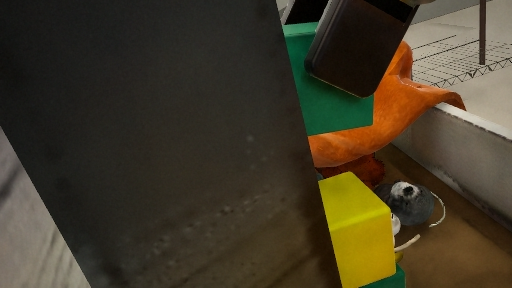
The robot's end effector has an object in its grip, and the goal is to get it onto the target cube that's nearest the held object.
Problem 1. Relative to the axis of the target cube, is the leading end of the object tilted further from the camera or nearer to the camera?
Nearer
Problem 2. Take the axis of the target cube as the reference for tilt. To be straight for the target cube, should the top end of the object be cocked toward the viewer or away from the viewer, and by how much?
Toward the viewer, 5°
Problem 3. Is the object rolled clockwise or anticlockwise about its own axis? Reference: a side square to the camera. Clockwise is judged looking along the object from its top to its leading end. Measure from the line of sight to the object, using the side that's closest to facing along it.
Anticlockwise
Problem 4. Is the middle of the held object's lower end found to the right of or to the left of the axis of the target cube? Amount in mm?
Left, 2.2 mm
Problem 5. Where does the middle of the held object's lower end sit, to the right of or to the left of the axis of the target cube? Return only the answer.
Left
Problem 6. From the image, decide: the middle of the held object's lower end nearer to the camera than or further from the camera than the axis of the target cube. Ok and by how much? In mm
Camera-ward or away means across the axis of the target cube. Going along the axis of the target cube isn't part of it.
Further, 3.4 mm
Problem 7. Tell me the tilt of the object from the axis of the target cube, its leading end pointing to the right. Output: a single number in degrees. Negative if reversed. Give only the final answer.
-8
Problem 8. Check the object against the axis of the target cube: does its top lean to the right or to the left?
Right
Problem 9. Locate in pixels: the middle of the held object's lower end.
[309, 119]
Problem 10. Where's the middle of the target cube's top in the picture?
[330, 198]
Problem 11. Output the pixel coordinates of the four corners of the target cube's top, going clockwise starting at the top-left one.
[278, 192], [350, 168], [391, 206], [306, 236]
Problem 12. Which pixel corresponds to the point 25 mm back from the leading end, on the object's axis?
[307, 41]
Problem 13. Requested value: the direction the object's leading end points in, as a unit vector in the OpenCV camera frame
[0.07, 0.93, 0.36]
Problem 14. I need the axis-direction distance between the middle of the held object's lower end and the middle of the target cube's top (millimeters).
29.5 mm
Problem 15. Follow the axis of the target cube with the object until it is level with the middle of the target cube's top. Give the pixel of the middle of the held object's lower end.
[323, 194]
